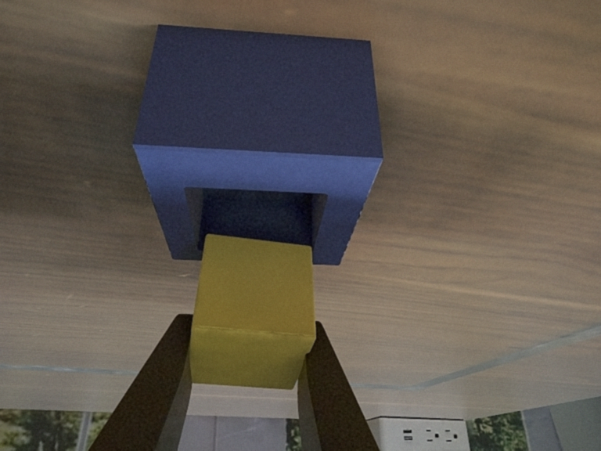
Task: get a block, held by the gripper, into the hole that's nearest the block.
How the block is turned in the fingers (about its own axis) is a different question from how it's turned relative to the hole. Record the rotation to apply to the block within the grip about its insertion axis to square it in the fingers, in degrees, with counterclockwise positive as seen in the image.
+5°
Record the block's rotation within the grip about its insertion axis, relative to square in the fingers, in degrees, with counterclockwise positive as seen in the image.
-5°
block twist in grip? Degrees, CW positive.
+5°
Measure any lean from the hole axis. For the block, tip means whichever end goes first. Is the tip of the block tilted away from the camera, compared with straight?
Yes
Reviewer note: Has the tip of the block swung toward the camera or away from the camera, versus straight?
The tip has swung 14° away from the camera.
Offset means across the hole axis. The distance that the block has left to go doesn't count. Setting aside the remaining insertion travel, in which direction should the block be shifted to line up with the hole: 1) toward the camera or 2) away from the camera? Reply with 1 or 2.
1
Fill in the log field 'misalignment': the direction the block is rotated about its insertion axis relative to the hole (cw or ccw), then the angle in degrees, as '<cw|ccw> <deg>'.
cw 7
